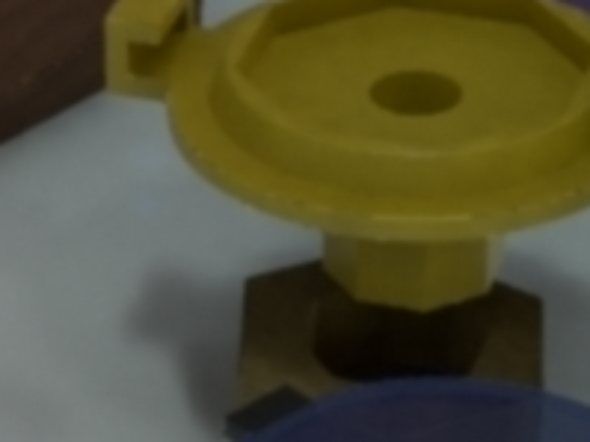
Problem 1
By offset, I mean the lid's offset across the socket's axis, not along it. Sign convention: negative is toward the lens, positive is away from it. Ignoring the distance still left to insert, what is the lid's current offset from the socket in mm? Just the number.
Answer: 13.8

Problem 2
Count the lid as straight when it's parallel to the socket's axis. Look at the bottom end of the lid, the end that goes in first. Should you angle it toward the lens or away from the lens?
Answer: away

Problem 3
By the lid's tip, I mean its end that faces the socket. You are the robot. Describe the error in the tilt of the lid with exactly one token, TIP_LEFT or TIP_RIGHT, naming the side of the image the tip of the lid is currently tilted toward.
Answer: TIP_RIGHT

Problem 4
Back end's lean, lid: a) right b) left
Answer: b

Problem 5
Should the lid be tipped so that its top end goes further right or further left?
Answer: right

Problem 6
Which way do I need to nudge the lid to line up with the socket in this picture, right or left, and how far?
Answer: Left, 2.0 mm

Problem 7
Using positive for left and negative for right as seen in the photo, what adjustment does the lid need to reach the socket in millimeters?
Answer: +2.0 mm
